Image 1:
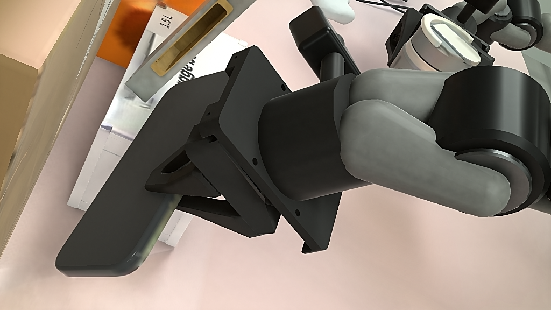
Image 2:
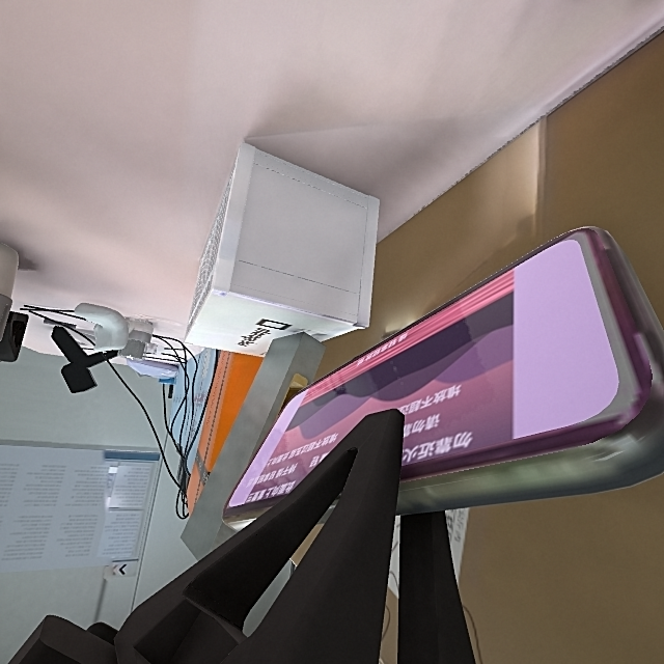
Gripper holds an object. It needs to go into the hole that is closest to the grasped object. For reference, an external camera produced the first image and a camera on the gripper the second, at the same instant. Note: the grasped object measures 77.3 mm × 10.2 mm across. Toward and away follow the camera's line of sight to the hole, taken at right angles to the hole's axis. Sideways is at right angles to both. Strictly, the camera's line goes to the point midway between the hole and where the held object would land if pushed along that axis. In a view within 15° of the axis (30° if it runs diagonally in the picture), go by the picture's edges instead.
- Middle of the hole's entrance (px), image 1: [190, 38]
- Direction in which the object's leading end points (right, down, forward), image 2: [-0.59, 0.43, 0.68]
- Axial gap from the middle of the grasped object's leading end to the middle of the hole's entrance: 0.0435 m
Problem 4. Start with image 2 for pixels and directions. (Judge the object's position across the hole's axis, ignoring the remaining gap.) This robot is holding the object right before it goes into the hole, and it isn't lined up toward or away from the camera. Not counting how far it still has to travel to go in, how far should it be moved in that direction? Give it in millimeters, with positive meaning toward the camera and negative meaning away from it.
-28.1 mm
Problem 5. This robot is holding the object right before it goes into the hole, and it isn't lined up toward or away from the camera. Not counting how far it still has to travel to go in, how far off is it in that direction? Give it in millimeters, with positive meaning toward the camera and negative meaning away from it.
+28.1 mm
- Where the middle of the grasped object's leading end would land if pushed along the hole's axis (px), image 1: [228, 51]
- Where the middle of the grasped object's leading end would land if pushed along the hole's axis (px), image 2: [232, 445]
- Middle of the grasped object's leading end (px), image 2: [263, 455]
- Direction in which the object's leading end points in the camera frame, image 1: [0.37, -0.74, 0.57]
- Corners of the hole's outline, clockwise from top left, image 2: [292, 380], [304, 387], [259, 500], [244, 495]
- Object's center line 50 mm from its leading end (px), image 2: [317, 432]
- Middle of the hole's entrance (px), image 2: [277, 437]
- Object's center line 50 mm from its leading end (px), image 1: [178, 129]
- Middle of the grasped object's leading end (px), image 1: [210, 78]
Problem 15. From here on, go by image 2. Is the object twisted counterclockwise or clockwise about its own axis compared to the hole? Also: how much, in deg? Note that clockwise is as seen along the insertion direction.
Clockwise, 16 degrees
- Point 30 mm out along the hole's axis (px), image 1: [176, 56]
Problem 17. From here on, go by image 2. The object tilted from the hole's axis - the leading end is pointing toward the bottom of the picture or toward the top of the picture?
Down
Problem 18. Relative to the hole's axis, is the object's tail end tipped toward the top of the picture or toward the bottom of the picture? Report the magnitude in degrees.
Up, 18 degrees
